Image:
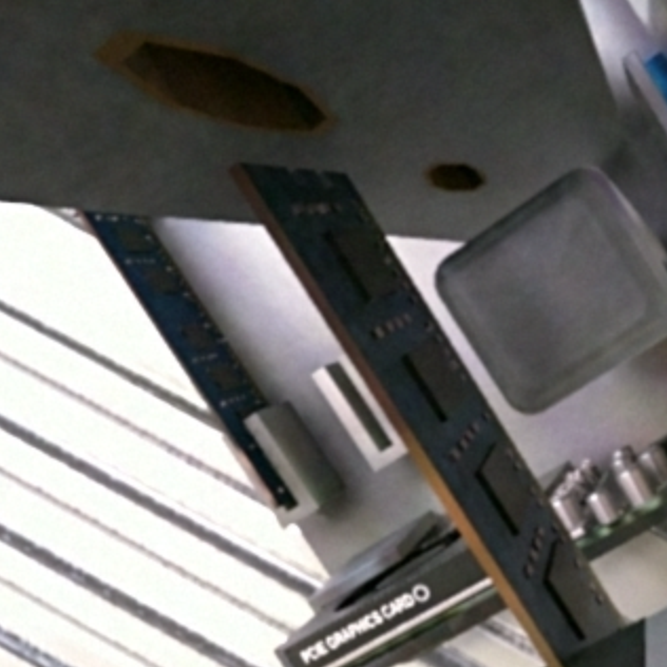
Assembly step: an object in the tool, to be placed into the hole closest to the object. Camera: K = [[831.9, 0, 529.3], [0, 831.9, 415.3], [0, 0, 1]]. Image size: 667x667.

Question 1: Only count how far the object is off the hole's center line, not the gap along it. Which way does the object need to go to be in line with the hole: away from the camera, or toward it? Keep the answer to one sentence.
It needs to go toward the camera.
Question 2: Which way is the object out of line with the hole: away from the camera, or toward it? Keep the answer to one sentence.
It is out of line away from the camera.
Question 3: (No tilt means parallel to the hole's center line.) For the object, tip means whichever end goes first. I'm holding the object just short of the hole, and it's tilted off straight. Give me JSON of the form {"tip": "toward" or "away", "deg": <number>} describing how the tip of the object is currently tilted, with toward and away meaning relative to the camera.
{"tip": "toward", "deg": 5}
